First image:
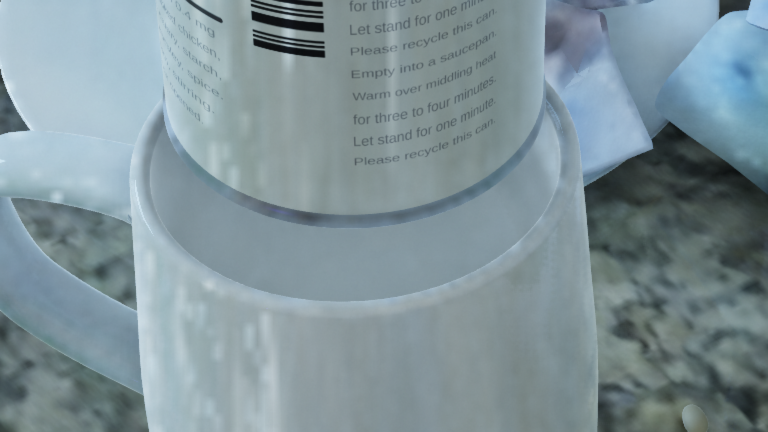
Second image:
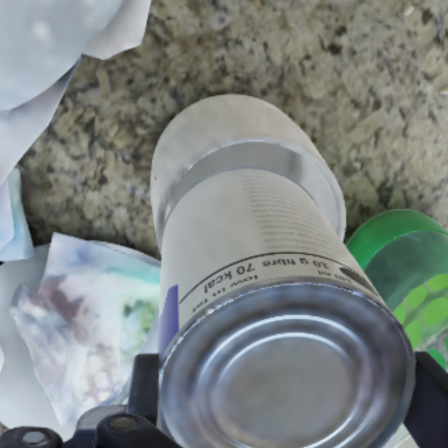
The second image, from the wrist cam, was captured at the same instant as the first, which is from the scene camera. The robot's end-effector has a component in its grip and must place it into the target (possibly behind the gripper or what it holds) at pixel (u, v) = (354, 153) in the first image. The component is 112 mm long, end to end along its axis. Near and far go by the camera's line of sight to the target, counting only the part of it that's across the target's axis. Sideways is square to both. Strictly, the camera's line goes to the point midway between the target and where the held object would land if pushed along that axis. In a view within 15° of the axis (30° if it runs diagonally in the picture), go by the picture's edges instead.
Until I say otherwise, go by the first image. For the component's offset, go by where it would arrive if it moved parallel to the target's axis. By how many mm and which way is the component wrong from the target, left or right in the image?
0.9 mm right
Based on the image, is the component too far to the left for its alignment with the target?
No
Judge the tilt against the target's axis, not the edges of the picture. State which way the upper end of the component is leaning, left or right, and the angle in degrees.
Right, 2 degrees
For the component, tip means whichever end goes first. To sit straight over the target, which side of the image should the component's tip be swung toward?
Right
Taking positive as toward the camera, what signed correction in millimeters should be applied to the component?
+7.2 mm
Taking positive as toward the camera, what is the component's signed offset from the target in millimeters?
-7.2 mm
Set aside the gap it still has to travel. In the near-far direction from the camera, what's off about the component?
It's too far from the camera.
